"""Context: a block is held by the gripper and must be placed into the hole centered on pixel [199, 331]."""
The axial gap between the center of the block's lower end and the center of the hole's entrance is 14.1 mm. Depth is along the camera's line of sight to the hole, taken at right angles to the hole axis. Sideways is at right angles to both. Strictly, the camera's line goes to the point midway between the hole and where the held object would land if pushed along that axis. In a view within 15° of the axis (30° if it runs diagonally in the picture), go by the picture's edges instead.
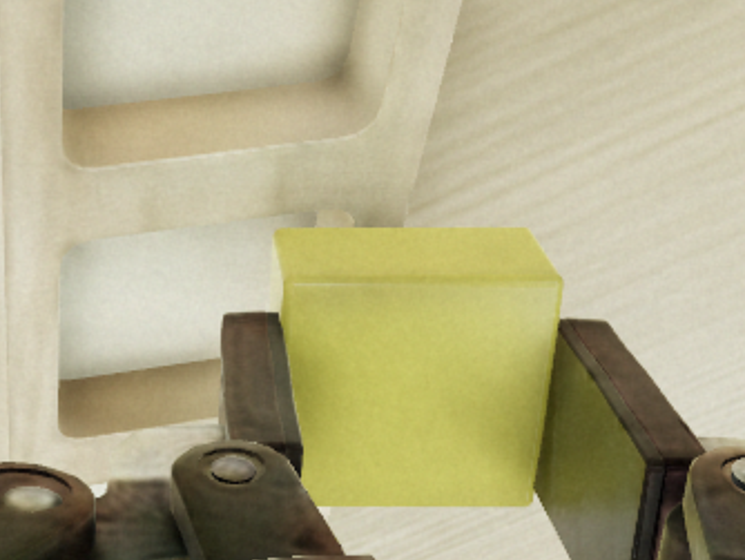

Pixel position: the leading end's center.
(391, 337)
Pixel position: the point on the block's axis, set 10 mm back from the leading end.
(404, 373)
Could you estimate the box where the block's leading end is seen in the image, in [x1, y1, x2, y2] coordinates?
[262, 224, 531, 442]
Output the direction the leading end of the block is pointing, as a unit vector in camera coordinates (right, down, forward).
[0.03, -0.44, 0.90]
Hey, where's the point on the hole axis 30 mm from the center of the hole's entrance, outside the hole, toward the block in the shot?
(265, 505)
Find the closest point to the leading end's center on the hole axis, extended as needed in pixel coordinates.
(229, 408)
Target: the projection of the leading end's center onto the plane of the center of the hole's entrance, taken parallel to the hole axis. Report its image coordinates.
(354, 262)
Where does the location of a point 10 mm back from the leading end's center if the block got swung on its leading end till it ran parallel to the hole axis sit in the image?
(420, 395)
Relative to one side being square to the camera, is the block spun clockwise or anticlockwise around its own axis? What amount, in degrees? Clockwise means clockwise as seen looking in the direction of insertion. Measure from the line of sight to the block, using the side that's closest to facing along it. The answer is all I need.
21.8° clockwise
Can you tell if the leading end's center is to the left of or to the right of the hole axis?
right
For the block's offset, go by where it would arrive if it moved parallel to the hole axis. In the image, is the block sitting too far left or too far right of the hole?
Right
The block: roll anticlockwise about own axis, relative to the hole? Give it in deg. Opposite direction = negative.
0.9
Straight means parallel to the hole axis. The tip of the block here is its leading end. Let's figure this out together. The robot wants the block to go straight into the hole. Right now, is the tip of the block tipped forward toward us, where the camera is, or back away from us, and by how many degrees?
Back away from us, 25.2 degrees.
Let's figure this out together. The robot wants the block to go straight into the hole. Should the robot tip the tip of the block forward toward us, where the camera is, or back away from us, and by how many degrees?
Forward toward us, 25.2 degrees.
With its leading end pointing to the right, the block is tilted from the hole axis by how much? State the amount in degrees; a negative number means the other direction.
4.9
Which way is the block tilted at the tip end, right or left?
Right
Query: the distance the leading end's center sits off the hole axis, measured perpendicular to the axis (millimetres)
22.7
